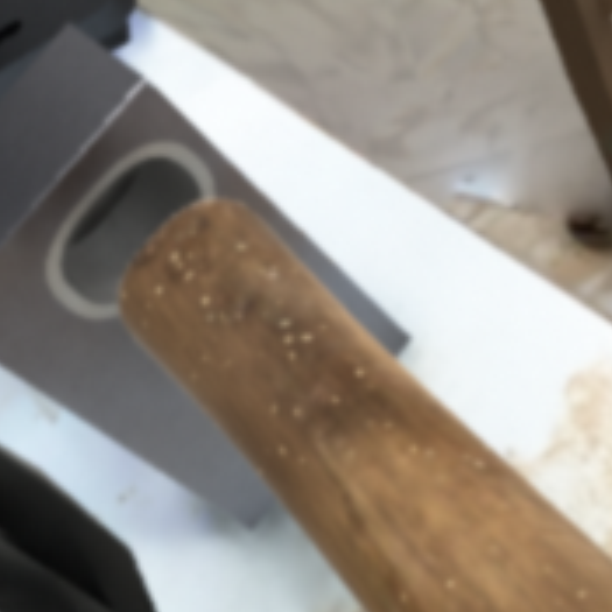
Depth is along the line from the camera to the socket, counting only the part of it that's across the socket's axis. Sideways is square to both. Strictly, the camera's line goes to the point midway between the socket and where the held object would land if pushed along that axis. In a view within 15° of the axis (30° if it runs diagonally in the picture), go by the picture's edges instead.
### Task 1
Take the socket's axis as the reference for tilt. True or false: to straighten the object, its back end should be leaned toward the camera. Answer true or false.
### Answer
false
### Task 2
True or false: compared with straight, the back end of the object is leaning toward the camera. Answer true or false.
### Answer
true
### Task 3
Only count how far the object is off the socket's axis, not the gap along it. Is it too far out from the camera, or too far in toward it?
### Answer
Too far in toward the camera, 1.6 mm.
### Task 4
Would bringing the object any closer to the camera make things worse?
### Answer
Yes
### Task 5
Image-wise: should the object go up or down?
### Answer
Down
